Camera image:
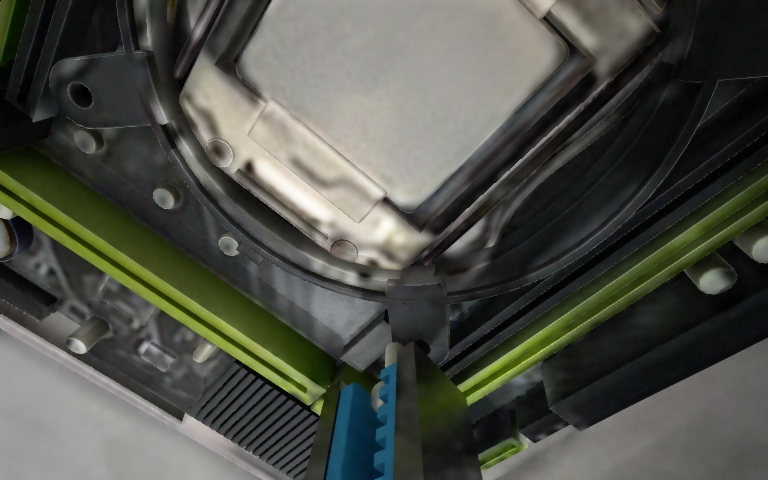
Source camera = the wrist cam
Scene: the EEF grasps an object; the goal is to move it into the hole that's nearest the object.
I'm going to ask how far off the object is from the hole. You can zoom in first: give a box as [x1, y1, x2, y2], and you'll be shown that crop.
[340, 280, 460, 400]
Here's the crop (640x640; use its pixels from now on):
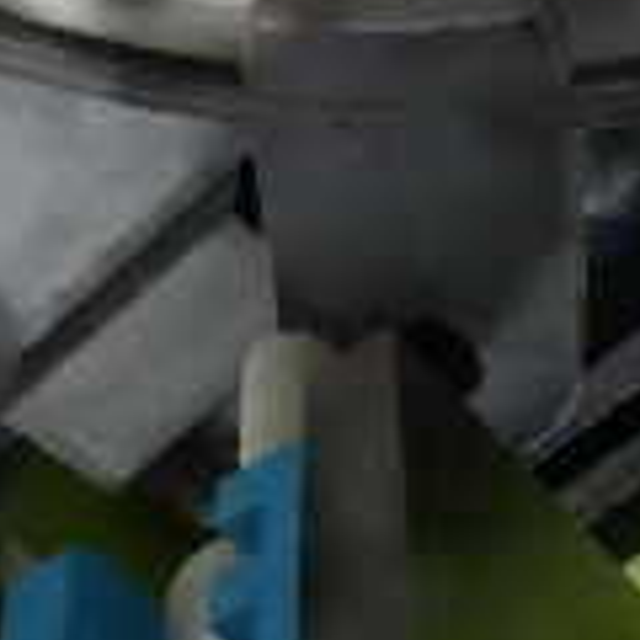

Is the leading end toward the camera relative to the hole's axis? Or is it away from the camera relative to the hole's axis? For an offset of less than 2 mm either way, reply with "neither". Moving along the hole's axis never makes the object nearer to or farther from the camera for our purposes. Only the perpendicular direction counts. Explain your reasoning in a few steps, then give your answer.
Leading end at (294,361), hole at (428,365)
Gap along the axis ≈ 0.5 mm
Pushed straight in, it lands at (296,353)
Its miss has a component of 12.1 px away from the camera
Scale that way ≈ 18.97 px/mm
Offset = 12.1 / 18.97 = 0.6 mm
Answer: neither

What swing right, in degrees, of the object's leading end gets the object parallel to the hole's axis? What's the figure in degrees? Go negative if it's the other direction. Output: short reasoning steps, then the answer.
Leading end at (294,361)
10 mm back along its center line: (289,559)
If it were straight, that would be at (257,555)
The difference has a component of 31.8 px right
At about 28.0 px/mm, that's 31.8 / 28.0 = 1.1 mm
Its tail end leans asin(1.1 / 10) = 6° that way, so its leading end points left
Answer: +6

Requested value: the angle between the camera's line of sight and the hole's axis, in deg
43

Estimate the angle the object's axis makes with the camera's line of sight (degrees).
43
